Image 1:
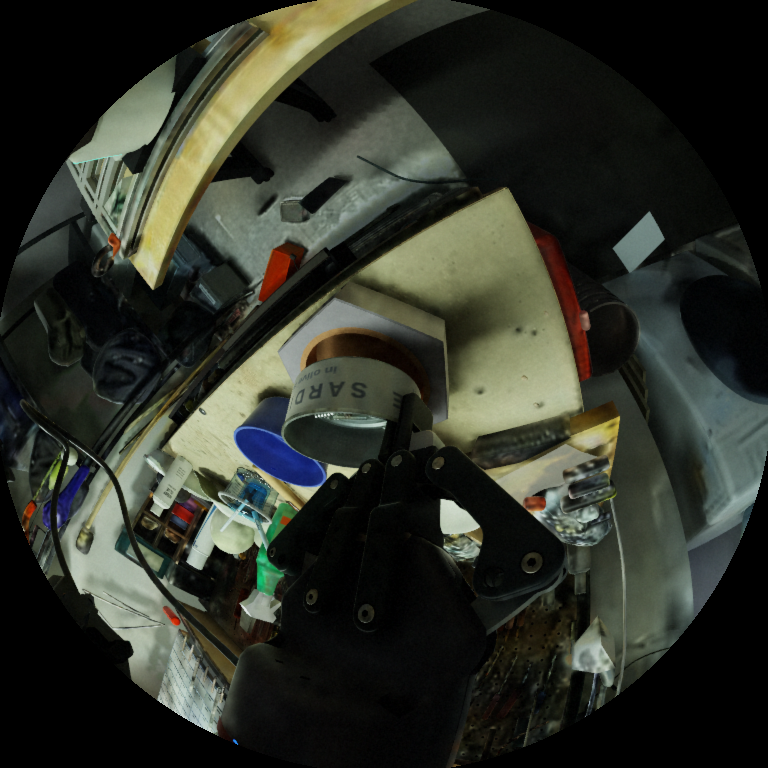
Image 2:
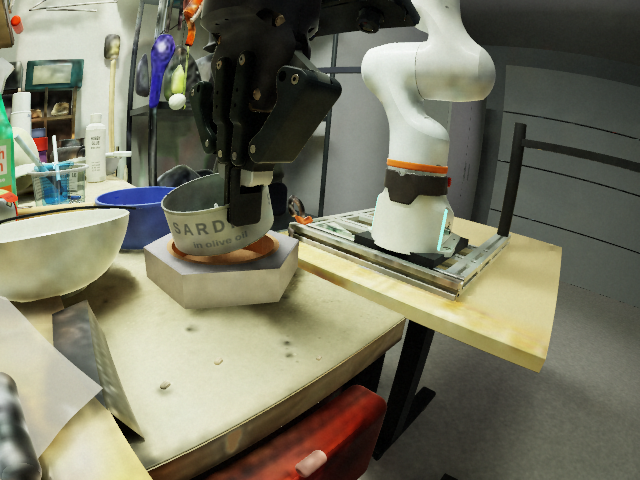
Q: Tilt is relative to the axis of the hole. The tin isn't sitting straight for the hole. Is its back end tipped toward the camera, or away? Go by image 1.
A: Away
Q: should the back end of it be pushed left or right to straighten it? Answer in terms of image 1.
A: left
